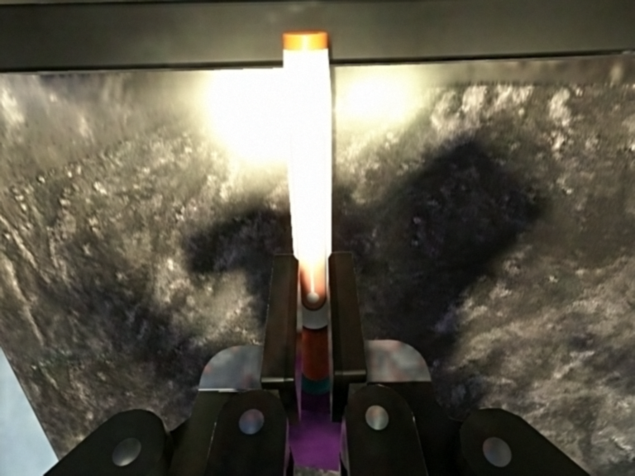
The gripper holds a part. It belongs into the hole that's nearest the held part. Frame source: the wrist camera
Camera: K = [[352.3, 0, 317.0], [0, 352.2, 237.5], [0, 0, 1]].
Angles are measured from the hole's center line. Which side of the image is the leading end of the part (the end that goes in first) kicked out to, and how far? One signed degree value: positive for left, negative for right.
-11°

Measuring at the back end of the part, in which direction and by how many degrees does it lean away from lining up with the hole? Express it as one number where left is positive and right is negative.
+11°

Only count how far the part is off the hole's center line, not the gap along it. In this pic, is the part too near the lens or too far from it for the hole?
Too far

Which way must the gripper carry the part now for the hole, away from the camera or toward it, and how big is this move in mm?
Toward the camera, 2 mm.
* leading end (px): (316, 367)
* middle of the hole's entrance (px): (314, 375)
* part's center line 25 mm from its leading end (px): (314, 313)
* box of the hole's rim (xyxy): [297, 360, 331, 392]
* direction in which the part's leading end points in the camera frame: [0.02, 0.84, 0.54]
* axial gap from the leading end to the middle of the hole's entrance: 2 mm
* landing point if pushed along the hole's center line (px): (315, 371)
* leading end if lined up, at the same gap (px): (315, 372)
